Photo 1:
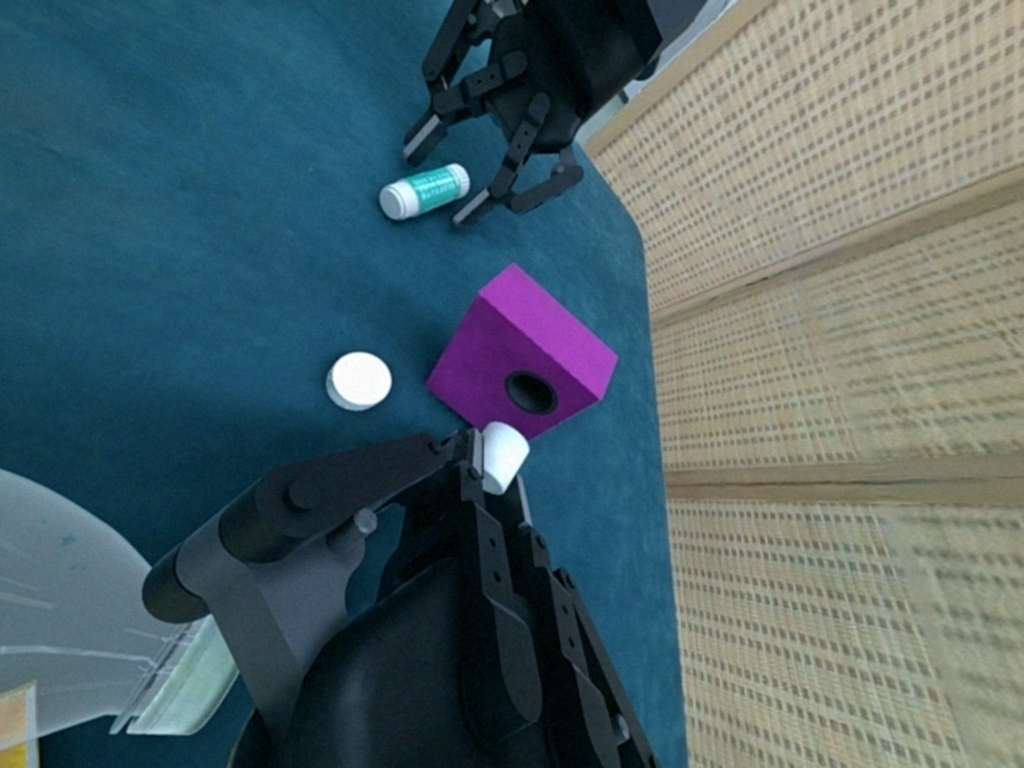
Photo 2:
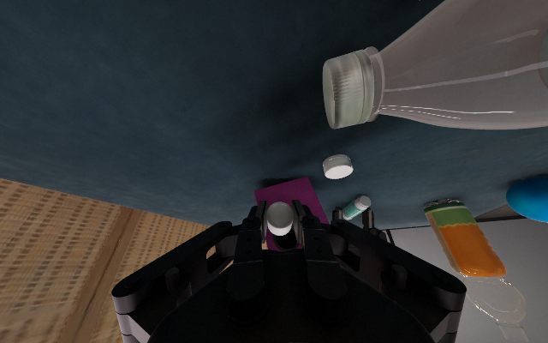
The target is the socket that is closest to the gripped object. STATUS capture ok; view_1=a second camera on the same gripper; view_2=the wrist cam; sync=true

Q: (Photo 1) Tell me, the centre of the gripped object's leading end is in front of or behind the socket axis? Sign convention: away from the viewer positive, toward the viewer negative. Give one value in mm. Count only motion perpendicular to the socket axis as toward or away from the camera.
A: 12.2

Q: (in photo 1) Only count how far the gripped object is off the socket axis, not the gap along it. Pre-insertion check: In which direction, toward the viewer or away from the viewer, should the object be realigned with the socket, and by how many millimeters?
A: Toward the viewer, 12.2 mm

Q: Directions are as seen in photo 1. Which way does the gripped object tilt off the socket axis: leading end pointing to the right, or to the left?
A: right

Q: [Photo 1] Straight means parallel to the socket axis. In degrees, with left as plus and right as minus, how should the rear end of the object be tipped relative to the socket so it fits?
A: -3°

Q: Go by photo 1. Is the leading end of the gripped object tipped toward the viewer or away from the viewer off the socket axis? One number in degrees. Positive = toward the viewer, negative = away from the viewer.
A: 4

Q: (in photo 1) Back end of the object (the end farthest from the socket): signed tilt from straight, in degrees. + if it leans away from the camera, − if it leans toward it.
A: 4°

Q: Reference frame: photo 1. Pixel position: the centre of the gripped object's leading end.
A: (507,439)

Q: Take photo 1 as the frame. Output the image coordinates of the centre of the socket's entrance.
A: (530,394)

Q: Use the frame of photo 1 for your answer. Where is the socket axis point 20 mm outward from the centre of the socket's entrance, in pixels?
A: (514,420)

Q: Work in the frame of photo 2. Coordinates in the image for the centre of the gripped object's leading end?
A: (279,222)

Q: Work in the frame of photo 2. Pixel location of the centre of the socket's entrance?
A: (286,236)

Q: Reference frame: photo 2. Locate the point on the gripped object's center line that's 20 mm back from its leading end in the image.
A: (279,216)

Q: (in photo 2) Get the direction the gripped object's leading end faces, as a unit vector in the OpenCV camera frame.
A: [0.02, 0.57, 0.82]

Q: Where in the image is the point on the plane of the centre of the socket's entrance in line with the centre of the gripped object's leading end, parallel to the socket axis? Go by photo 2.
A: (279,227)

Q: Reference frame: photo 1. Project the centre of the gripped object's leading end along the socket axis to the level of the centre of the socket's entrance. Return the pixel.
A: (526,408)
